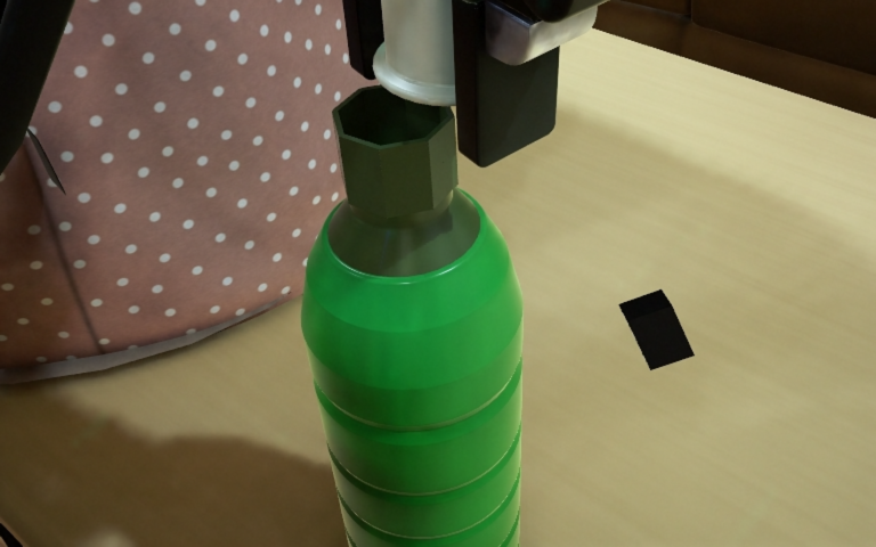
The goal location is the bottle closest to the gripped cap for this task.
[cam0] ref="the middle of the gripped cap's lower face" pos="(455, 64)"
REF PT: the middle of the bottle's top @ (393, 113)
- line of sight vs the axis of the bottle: 57.8°
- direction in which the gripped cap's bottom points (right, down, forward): [0.04, 0.75, 0.66]
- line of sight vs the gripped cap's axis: 61.1°
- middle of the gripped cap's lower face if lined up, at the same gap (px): (387, 56)
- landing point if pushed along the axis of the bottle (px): (458, 121)
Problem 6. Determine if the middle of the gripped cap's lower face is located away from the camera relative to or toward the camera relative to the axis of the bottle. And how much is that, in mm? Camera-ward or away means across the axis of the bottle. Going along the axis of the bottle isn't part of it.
5.6 mm toward
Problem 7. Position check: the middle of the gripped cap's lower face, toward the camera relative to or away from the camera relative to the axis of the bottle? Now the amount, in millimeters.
5.6 mm toward
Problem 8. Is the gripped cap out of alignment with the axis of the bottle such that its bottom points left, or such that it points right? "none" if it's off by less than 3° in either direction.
none
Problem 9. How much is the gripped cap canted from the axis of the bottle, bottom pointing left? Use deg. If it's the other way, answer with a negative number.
0.8
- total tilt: 1.0°
